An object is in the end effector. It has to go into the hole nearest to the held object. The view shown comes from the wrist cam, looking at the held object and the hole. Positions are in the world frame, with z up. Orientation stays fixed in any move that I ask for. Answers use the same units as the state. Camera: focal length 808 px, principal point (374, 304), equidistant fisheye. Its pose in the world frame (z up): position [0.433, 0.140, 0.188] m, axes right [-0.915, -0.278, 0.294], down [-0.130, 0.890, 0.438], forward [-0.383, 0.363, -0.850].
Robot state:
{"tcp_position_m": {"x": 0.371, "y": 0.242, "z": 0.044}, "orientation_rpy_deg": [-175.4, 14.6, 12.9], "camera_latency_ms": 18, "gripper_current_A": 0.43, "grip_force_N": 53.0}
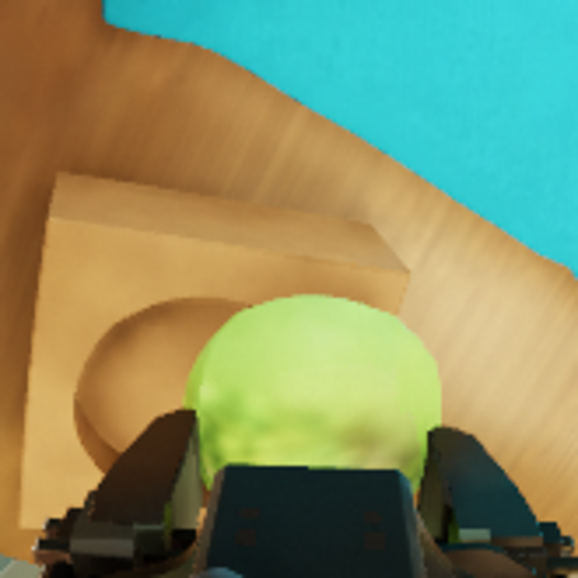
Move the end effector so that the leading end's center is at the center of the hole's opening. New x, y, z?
{"x": 0.396, "y": 0.255, "z": 0.029}

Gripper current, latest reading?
0.43 A

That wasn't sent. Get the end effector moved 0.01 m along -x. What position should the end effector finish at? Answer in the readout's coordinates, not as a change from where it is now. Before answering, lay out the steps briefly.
Now at {"x": 0.371, "y": 0.242, "z": 0.044}
Move by {"x": -0.010, "y": 0.000, "z": 0.000}
x: 0.371 - 0.010 = 0.361
y: 0.242 + 0.000 = 0.242
z: 0.044 + 0.000 = 0.044
=> {"x": 0.361, "y": 0.242, "z": 0.044}
